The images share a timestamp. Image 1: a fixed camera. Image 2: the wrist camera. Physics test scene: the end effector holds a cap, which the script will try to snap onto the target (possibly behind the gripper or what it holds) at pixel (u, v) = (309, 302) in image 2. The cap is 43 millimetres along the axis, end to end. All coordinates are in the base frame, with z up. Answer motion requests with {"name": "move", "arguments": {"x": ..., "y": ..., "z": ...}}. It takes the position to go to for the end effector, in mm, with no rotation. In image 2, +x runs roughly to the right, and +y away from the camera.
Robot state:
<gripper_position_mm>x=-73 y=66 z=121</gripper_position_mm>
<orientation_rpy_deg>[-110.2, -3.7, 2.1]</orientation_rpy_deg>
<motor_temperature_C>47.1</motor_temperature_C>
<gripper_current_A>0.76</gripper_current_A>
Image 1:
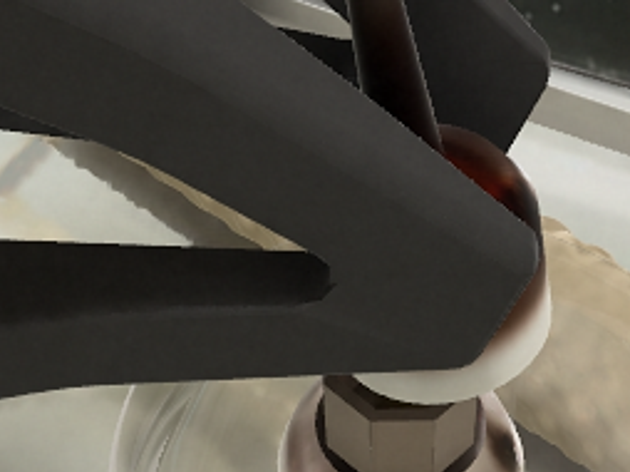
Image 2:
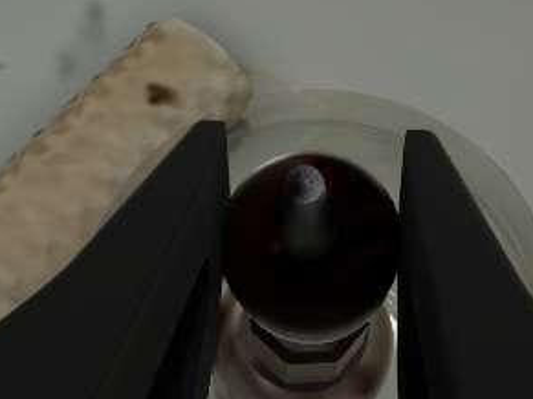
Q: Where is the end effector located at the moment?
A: x=-73 y=66 z=121
